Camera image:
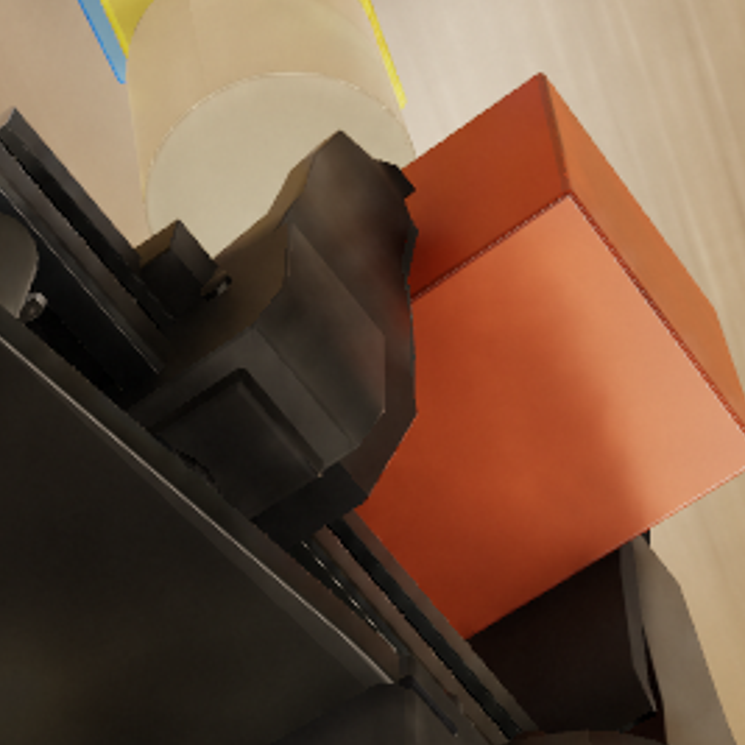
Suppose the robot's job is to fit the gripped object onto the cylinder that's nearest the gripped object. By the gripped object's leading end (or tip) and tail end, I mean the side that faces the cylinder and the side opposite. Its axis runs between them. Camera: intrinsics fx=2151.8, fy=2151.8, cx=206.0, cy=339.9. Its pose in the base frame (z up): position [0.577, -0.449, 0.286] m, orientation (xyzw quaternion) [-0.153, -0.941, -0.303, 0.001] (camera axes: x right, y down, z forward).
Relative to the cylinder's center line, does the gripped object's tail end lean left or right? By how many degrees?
left, 6 deg
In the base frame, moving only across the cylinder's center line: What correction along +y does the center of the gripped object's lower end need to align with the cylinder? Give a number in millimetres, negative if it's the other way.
-3.0
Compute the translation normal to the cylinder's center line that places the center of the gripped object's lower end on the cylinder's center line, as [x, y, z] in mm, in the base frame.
[3.9, -3.0, 0.0]
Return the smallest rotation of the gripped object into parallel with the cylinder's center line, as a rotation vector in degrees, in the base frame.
[-12, -6, 0]
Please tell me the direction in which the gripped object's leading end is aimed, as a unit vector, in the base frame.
[-0.10, 0.21, -0.97]
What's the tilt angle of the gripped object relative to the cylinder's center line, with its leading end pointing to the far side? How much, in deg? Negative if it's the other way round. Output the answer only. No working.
12
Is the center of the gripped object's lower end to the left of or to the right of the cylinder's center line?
right
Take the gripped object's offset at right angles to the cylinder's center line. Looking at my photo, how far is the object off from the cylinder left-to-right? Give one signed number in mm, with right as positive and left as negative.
+4.1 mm
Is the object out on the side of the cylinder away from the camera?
Yes
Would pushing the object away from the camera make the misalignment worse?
Yes
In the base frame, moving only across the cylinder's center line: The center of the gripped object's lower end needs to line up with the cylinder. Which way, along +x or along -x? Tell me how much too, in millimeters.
+x, 3.9 mm
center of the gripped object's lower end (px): (368, 368)
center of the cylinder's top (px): (282, 197)
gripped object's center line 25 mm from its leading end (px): (369, 494)
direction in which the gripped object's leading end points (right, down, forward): [0.06, -0.42, 0.90]
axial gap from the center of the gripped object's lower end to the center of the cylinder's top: 29.7 mm
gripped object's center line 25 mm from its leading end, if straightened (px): (413, 534)
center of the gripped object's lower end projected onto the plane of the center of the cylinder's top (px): (325, 208)
